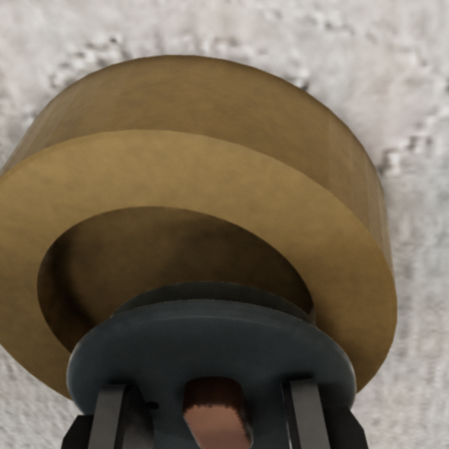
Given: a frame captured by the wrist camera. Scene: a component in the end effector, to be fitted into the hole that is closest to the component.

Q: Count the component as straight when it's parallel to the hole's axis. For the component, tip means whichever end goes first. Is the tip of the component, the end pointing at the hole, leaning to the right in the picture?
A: No
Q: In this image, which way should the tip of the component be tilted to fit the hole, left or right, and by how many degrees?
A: Right, 6 degrees
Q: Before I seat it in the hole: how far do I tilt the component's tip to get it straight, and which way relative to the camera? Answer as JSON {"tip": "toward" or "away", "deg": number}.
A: {"tip": "away", "deg": 6}
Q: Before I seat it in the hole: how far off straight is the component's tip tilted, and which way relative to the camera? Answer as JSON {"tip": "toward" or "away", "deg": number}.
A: {"tip": "toward", "deg": 6}
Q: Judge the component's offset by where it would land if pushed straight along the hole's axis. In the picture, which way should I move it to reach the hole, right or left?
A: left
